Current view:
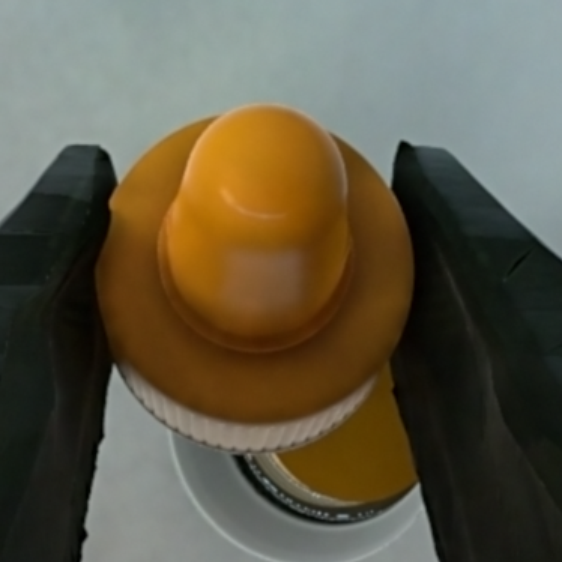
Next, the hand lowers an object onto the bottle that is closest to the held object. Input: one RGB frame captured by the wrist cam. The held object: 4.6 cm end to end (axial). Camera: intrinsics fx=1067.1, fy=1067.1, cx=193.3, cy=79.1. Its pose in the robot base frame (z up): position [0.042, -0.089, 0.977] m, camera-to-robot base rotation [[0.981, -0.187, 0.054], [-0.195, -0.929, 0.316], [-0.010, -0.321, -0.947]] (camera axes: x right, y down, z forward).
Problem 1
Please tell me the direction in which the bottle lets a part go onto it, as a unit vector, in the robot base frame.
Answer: [0.00, 0.00, -1.00]
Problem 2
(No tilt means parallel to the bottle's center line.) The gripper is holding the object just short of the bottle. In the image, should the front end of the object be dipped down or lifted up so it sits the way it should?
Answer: up
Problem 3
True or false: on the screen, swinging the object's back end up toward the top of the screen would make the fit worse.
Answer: True
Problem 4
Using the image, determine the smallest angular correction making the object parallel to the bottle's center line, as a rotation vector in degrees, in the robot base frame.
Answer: [5, -1, 0]
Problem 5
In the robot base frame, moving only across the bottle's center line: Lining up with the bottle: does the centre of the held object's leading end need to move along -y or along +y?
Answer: -y
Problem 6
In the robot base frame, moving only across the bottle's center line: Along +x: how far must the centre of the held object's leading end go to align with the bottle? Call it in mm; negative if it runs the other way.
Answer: 13
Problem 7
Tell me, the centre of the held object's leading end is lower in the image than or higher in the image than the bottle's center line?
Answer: Higher
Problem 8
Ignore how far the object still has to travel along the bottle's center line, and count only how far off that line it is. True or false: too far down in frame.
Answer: False
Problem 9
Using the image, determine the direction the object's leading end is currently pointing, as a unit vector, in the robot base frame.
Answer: [-0.02, -0.08, -1.00]
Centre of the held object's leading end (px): (247, 301)
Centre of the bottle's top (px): (352, 402)
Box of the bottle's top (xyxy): [260, 308, 445, 502]
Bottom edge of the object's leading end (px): (250, 455)
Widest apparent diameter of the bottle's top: 196 px
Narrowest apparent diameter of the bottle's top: 183 px
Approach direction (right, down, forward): [0.01, 0.32, 0.95]
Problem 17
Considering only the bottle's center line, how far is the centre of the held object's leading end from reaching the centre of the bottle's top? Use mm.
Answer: Can't tell exactly from nearly end-on: about 22 to 38 mm. A side view would settle it.
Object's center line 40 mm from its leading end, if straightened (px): (268, 235)
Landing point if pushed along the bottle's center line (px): (238, 331)
